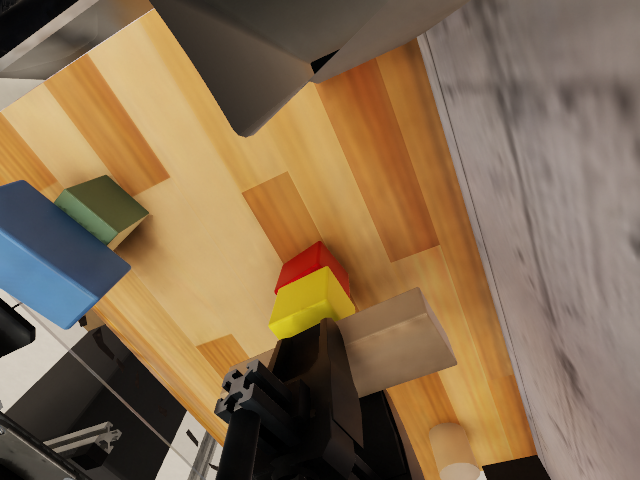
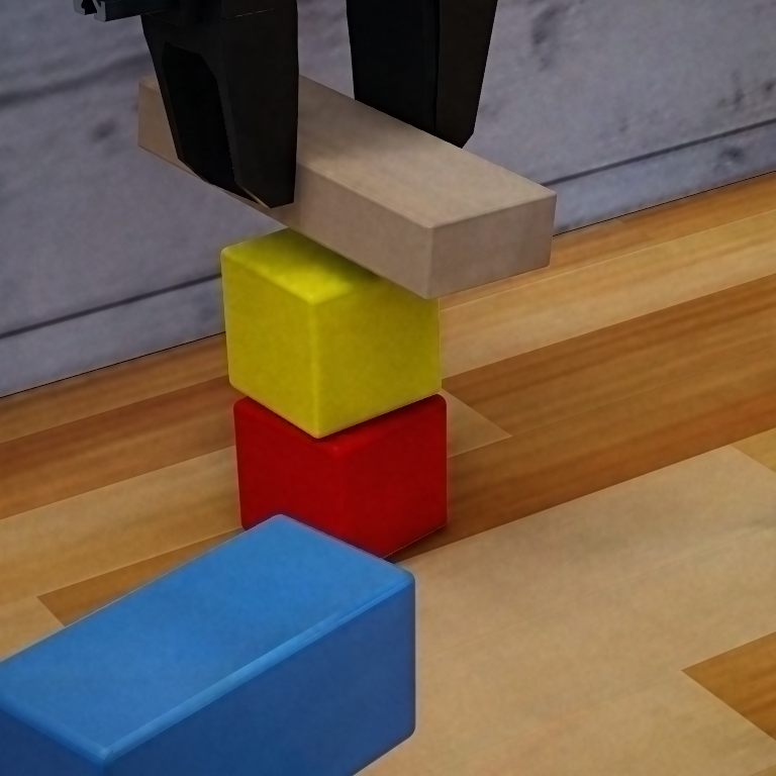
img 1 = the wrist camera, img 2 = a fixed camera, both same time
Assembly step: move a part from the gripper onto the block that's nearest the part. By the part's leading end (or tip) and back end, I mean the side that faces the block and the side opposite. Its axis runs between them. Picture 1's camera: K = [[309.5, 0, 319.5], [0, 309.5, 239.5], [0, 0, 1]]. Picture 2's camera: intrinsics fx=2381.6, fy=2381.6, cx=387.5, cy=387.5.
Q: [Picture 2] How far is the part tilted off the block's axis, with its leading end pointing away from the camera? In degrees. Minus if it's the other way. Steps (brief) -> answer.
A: If it were straight, the part would be seen about 67° from end-on
It's seen about 68° from end-on
Its back end leans 68 - 67 = 1° farther from the camera, so its leading end points closer to the camera
So: -1
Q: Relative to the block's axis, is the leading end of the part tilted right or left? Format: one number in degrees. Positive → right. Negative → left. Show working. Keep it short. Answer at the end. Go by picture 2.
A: Leading end at [333, 204]
10 mm back along its center line: [335, 153]
If it were straight, that would be at [330, 154]
The difference has a component of 4.2 px right
At about 5.39 px/mm, that's 4.2 / 5.39 = 0.8 mm
Its back end leans asin(0.8 / 10) = 5° that way, so its leading end points left
So: -5
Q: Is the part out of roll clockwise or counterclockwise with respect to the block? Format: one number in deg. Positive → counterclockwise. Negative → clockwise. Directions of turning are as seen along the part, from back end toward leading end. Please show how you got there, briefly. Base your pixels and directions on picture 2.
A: Across its leading end, its midline runs from [270, 219] to [394, 188]
Matched to the block, that would run from [269, 219] to [394, 189]
So it's rolled about 1° counterclockwise
So: 1
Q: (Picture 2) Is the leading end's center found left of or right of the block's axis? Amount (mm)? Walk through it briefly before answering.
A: Leading end at [333, 204], block at [328, 250]
Gap along the axis ≈ 5.6 mm
Pushed straight on, it lands at [334, 231]
Its miss has a component of 7.2 px right
Scale that way ≈ 5.35 px/mm
Offset = 7.2 / 5.35 = 1.3 mm
So: 1.3 mm right
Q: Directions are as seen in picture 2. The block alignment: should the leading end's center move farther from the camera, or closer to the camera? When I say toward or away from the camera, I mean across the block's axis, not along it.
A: Closer
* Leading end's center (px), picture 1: [332, 351]
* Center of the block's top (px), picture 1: [313, 337]
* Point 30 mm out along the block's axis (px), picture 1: [307, 398]
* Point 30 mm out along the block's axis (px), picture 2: [320, 97]
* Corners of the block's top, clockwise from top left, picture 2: [215, 247], [344, 205], [442, 252], [310, 298]
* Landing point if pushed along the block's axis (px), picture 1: [332, 341]
